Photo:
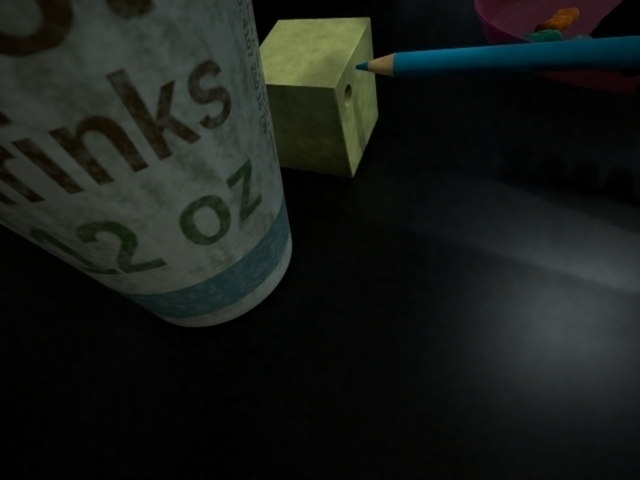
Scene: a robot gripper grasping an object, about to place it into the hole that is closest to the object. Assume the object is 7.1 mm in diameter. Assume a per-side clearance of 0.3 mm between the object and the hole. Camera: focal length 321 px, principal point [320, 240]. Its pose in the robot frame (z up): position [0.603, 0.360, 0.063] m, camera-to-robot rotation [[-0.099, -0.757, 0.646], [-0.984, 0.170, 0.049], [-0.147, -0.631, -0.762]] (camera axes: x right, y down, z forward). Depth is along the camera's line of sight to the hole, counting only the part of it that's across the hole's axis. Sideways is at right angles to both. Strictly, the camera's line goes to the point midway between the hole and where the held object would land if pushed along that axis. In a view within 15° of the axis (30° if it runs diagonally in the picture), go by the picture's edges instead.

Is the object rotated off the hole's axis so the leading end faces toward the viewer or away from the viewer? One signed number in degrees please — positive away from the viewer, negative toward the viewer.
4

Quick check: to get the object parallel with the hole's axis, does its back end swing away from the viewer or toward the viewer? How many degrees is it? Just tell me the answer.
away, 4 degrees

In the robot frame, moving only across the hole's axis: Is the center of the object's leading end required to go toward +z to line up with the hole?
no

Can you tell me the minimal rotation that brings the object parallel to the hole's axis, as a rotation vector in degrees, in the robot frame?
[5, -3, 2]

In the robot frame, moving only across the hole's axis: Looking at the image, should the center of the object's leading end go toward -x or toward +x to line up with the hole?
-x

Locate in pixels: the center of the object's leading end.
[355, 67]

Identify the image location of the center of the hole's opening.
[348, 95]

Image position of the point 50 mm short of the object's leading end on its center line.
[518, 58]

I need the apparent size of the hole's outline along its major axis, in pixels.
23 px

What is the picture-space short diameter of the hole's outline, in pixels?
7 px

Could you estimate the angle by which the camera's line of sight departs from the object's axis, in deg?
67 degrees

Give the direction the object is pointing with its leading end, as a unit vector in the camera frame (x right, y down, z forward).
[-0.88, -0.19, 0.44]

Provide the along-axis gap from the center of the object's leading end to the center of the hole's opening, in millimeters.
2.5 mm

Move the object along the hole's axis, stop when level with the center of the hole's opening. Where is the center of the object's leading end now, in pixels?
[348, 67]

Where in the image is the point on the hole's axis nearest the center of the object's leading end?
[354, 95]
